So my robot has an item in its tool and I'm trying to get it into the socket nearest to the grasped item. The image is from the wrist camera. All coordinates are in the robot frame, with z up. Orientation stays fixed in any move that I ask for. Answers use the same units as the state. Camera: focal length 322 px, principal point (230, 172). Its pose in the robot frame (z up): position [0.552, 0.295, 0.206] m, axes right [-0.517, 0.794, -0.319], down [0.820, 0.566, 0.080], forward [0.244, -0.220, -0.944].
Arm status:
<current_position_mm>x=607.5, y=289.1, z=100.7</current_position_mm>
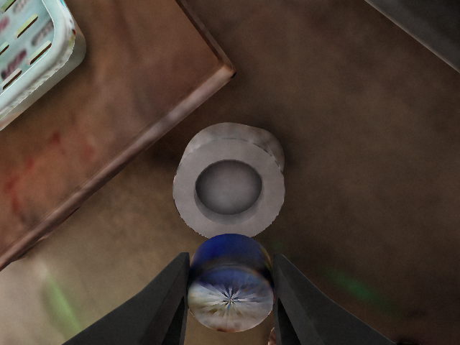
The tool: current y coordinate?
289.1

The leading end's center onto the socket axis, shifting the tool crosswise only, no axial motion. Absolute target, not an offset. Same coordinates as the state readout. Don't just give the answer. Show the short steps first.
Now at x=607.5, y=289.1, z=100.7
Move by x=-15.1, y=-8.1, z=4.3
x: 607.5 - 15.1 = 592.4
y: 289.1 - 8.1 = 281.0
z: 100.7 + 4.3 = 105.0
So: x=592.4, y=281.0, z=105.0
